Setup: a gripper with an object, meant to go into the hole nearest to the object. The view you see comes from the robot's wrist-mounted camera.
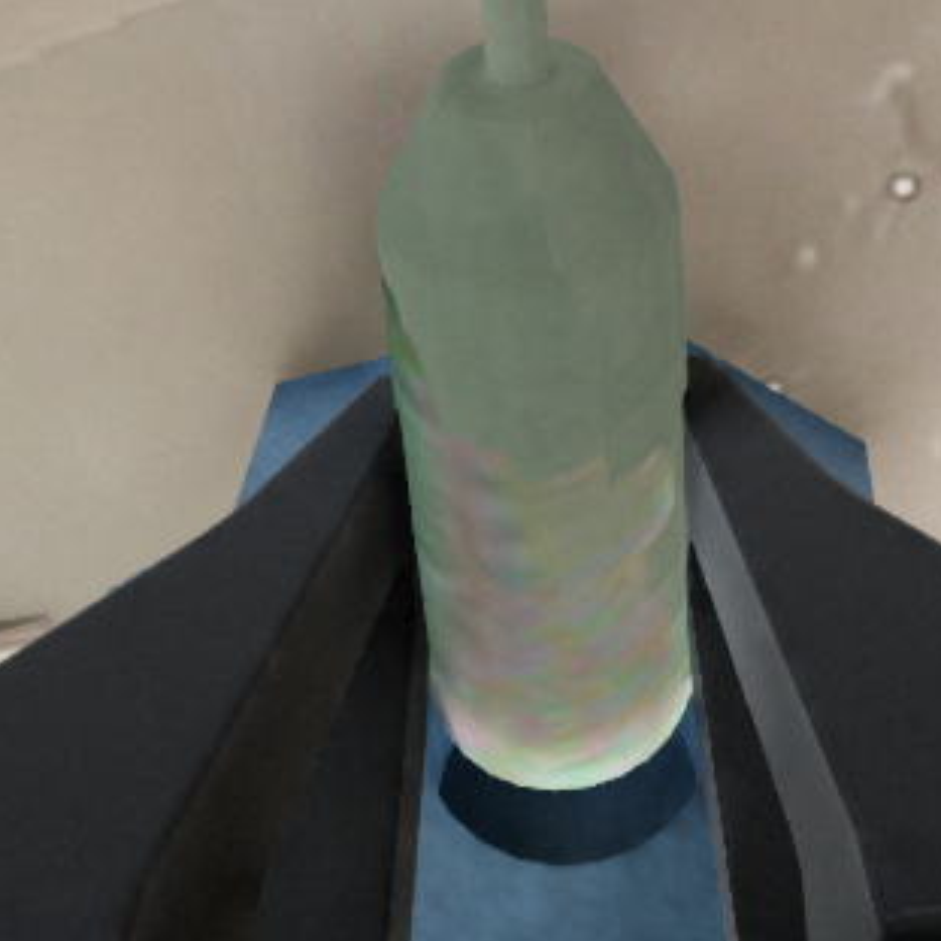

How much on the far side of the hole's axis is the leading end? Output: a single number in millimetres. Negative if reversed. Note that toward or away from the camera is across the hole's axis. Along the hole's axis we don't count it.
-0.2
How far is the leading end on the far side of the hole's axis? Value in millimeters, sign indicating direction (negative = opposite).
-0.2
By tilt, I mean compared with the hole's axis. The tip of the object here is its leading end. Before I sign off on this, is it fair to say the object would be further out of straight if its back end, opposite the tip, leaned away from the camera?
Yes
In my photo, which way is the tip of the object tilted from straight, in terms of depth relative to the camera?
Toward the camera
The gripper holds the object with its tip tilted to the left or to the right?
The tip is tilted to the right.
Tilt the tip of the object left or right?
Left
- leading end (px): (564, 687)
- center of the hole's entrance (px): (568, 709)
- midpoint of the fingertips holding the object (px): (550, 434)
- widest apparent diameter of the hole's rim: 305 px
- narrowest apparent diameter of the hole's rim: 296 px
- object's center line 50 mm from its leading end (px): (527, 195)
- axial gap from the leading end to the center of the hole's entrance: 6.1 mm
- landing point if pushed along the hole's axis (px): (565, 711)
